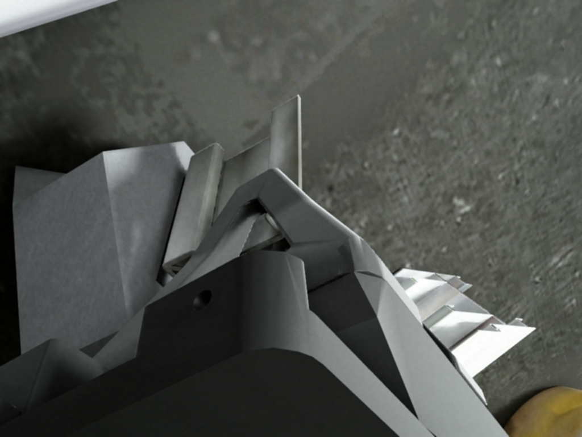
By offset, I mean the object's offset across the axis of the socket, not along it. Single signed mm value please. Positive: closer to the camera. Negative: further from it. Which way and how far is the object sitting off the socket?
4.3
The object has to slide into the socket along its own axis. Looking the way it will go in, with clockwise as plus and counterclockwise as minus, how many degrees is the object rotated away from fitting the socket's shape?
-2°
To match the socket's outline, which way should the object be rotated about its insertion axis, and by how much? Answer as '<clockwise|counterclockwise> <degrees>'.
clockwise 2
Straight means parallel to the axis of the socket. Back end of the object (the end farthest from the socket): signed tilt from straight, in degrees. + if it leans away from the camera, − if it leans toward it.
-2°
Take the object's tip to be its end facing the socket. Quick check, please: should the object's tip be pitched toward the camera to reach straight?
Yes
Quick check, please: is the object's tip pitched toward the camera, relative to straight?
No
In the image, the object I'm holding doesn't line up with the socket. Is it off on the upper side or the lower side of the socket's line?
upper
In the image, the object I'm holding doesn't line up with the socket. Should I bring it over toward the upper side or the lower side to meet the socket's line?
lower
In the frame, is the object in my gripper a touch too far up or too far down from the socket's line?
up
